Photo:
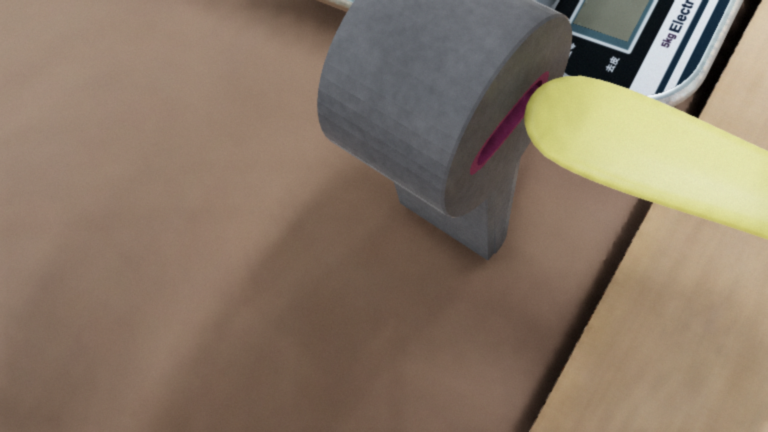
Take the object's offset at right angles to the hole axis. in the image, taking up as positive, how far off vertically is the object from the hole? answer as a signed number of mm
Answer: +5.9 mm
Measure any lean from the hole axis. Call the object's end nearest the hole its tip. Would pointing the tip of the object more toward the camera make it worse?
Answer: Yes
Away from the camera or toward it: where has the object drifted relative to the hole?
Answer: Toward it
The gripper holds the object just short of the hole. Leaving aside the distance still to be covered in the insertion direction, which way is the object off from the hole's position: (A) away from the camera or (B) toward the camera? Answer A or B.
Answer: B
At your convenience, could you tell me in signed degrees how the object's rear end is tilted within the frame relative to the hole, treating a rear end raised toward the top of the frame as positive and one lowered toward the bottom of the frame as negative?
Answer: +7°
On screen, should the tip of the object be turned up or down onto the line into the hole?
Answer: up
